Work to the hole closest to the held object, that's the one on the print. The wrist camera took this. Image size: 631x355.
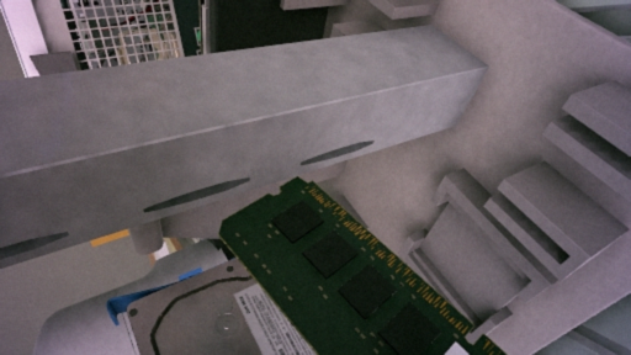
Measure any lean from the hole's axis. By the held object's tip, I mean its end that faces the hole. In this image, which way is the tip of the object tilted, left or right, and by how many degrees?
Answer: Left, 10 degrees
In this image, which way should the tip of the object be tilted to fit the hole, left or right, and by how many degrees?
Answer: Right, 10 degrees
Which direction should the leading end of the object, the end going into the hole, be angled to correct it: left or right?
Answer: right
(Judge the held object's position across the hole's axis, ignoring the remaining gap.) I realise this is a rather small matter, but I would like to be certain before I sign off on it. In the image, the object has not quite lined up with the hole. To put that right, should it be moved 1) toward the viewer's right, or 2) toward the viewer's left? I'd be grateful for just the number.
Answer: 2
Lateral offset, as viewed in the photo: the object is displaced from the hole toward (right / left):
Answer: Right
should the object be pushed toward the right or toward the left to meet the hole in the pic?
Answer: toward the left
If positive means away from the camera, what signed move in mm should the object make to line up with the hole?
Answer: +3 mm
